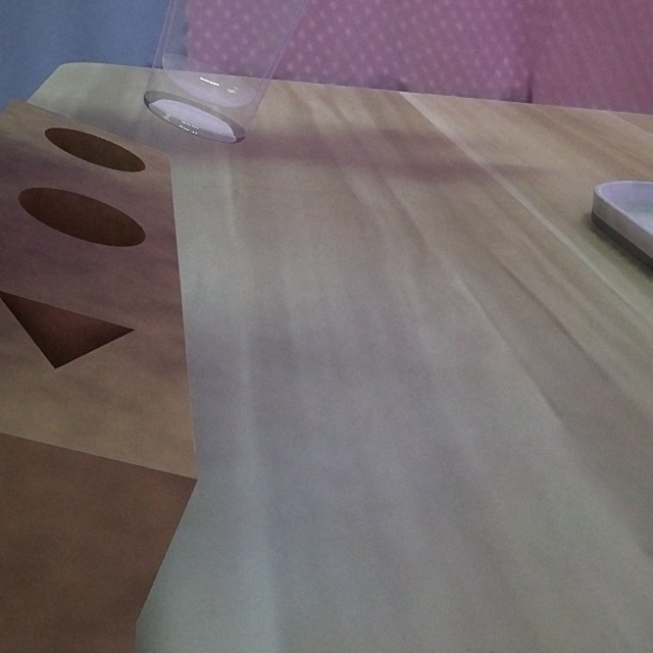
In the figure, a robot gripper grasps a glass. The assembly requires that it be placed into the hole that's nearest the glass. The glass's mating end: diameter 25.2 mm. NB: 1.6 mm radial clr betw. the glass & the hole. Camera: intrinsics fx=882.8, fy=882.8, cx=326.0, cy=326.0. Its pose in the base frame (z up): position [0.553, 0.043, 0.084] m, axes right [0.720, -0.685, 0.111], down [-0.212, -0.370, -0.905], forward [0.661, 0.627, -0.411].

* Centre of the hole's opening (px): [83, 216]
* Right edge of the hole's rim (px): [145, 238]
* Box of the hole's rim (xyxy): [18, 187, 145, 246]
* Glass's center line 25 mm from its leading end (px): [232, 14]
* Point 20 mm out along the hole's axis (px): [111, 132]
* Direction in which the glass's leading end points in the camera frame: [-0.39, 0.84, 0.37]
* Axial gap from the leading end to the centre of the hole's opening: 26.7 mm
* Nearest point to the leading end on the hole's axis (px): [121, 103]
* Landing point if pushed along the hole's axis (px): [154, 228]
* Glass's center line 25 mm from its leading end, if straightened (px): [232, 13]

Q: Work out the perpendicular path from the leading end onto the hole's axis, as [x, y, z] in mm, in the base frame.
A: [-17.2, 2.3, 4.6]

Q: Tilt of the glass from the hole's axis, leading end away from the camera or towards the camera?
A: Away

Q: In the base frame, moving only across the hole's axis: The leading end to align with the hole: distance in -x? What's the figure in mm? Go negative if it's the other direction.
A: 17.2

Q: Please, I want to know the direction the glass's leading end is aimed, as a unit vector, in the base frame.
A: [-0.22, 0.19, -0.96]

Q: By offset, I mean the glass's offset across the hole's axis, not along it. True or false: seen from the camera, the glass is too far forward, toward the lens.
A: False

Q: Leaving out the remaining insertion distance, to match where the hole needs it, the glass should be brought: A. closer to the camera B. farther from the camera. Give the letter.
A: A

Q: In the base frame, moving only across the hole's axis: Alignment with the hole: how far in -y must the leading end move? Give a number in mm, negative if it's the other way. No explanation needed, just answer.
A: -2.3

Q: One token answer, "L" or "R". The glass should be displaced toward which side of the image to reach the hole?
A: L

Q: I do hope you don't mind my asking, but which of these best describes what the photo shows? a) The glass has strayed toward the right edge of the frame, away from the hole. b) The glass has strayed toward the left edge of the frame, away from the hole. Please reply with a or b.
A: a
